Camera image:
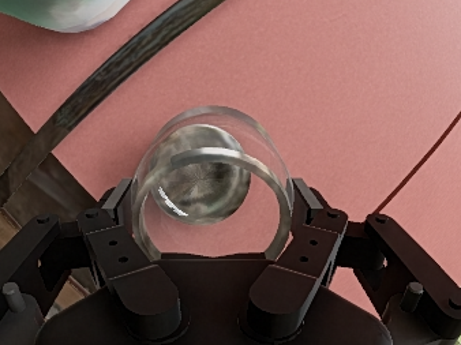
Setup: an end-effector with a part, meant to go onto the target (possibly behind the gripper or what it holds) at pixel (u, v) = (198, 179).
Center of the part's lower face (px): [212, 168]
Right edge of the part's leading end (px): [273, 168]
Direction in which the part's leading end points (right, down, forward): [0.01, -0.38, 0.92]
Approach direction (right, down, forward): [-0.02, -0.20, 0.98]
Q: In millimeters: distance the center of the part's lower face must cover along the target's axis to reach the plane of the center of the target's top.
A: Hard to tell from nearly end-on: about 6 to 28 mm. A look from the side would settle it.
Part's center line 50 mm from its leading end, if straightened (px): [215, 193]
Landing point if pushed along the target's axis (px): [212, 161]
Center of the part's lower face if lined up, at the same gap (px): [198, 187]
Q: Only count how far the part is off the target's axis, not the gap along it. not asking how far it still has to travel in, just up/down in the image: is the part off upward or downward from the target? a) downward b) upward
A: b
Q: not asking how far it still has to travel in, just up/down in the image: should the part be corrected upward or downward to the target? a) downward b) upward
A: a
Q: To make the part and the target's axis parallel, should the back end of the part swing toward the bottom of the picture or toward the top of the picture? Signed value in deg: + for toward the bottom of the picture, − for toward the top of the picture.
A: -11.0
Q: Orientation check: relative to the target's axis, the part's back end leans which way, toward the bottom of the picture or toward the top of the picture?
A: Down
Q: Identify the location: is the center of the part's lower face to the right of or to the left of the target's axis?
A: Right
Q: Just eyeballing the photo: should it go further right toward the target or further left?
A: It should go further left.
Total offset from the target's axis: 14.6 mm
